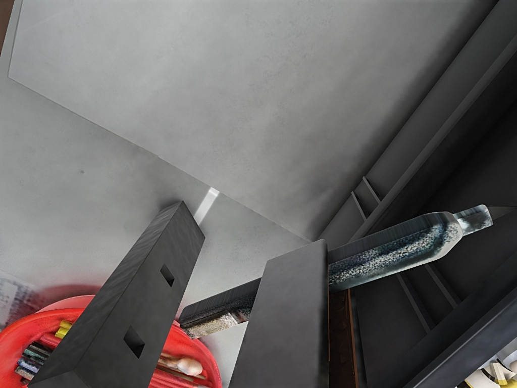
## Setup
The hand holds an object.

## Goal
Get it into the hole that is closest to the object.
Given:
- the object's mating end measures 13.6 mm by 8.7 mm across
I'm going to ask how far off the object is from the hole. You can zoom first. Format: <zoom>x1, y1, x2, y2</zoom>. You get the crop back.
<zoom>50, 138, 300, 388</zoom>
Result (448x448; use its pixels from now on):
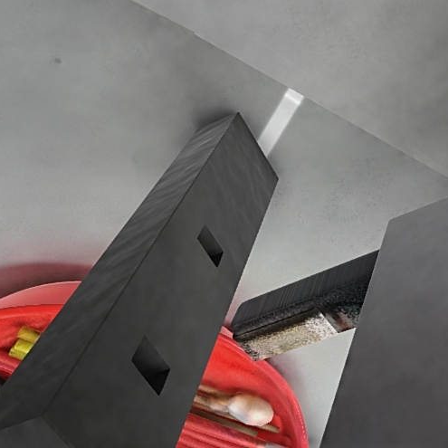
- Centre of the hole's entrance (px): (151, 365)
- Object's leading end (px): (244, 334)
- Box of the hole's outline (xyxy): [130, 334, 171, 396]
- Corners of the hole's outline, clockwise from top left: (144, 334), (171, 369), (159, 396), (130, 360)
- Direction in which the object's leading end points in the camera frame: [-0.83, 0.42, 0.37]
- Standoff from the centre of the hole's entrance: 32 mm
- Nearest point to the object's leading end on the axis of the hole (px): (247, 331)
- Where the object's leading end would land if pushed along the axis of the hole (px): (147, 368)

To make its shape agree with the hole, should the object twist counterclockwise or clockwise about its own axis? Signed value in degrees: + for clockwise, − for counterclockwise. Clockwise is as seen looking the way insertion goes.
2

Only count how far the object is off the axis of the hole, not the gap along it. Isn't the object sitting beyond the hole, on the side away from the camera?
No

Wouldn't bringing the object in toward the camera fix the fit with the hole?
No

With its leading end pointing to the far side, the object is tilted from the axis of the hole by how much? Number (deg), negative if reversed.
11

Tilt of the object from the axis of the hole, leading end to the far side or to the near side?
Far side
